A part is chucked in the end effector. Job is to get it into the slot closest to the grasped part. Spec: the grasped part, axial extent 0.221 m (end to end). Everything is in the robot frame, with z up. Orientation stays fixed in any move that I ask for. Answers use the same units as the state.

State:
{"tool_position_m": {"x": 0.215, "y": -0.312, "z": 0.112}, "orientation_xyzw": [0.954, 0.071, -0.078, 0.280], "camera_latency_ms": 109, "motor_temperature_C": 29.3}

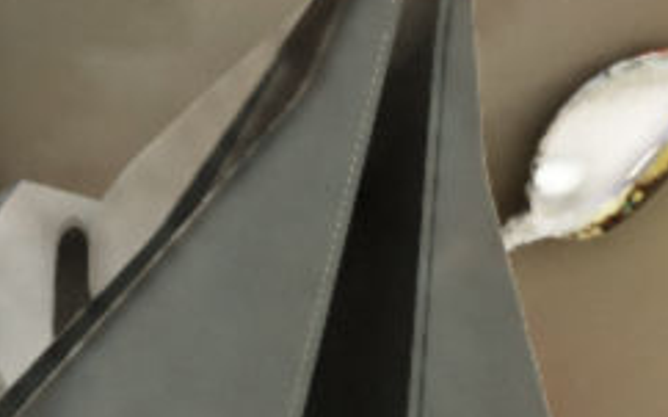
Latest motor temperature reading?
29.3 C

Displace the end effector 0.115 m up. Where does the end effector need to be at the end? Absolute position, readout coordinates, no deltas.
{"x": 0.215, "y": -0.312, "z": 0.227}
